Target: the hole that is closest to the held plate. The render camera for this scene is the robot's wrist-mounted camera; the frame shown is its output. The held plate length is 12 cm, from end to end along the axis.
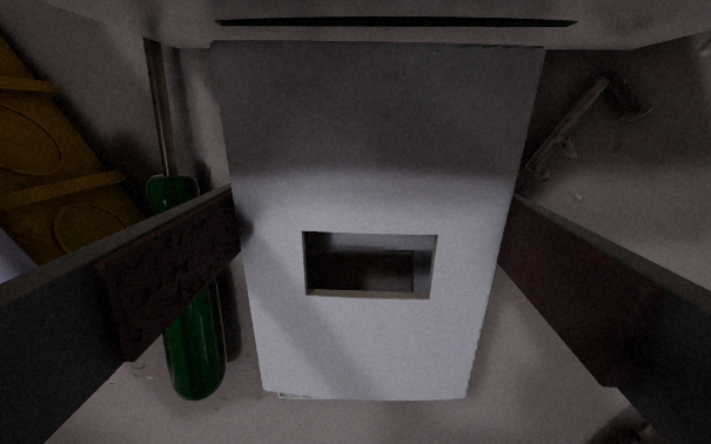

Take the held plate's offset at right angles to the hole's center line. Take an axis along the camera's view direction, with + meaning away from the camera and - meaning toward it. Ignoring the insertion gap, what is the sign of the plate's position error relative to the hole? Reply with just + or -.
+

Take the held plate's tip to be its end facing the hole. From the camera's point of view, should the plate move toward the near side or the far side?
Toward the near side.

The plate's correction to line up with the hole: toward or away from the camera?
Toward

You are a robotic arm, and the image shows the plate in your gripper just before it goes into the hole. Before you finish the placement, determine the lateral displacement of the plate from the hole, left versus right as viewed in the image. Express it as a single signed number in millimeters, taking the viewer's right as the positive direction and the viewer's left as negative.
-4 mm

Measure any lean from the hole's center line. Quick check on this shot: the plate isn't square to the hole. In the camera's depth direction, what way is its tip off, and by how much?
Toward the camera, 3°

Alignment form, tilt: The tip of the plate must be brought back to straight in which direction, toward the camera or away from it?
The tip must be brought back 3° away from the camera.

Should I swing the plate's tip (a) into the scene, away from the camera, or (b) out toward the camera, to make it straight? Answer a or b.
a
